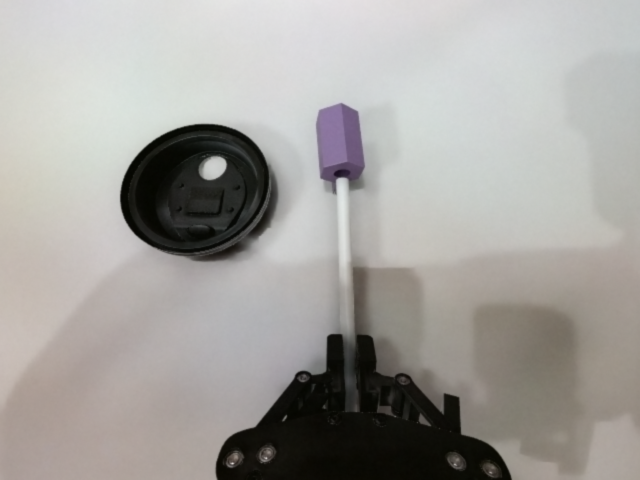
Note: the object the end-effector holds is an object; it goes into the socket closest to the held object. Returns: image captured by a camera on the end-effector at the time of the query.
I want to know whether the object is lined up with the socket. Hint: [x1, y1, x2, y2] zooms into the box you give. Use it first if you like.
[300, 140, 400, 240]
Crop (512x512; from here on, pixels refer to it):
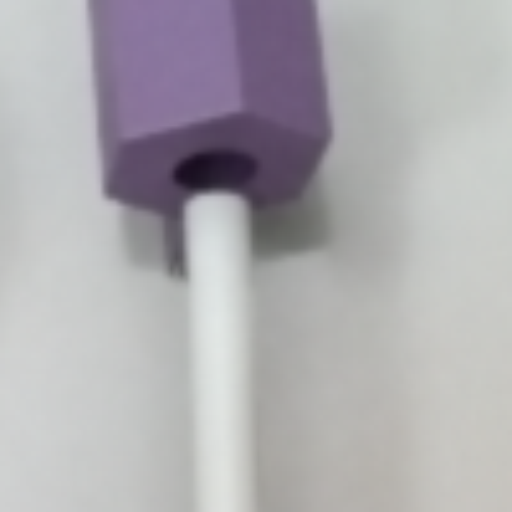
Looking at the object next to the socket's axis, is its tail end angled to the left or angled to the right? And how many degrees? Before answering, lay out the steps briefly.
Leading end at (217, 207)
30 mm back along its center line: (223, 446)
If it were straight, that would be at (241, 447)
The difference has a component of 17.9 px to the left
At about 8.85 px/mm, that's 17.9 / 8.85 = 2.0 mm
Its tail end leans asin(2.0 / 30) = 4° that way, so its leading end points to the right
=> left, 4 degrees
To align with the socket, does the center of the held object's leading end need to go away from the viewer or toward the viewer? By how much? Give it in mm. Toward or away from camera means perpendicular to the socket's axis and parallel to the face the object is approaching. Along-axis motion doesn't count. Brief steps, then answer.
Leading end at (217, 207), socket at (215, 171)
Gap along the axis ≈ 1.0 mm
Pushed straight in, it lands at (216, 199)
Its miss has a component of 28.2 px away from the viewer
Scale that way ≈ 3.92 px/mm
Offset = 28.2 / 3.92 = 7.2 mm
=> toward, 7.2 mm
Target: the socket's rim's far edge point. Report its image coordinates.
(217, 191)
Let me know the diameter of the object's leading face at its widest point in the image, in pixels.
64 px
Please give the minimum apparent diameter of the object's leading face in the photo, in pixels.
29 px
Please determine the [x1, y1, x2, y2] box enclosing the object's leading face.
[185, 192, 249, 222]
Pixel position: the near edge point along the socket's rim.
(213, 150)
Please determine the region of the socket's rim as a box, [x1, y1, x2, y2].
[172, 150, 258, 191]
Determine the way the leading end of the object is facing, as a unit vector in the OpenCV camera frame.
[0.00, -0.96, 0.29]
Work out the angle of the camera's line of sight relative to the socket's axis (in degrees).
63 degrees
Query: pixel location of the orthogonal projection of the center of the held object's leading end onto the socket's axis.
(216, 179)
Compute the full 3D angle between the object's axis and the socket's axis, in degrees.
4 degrees
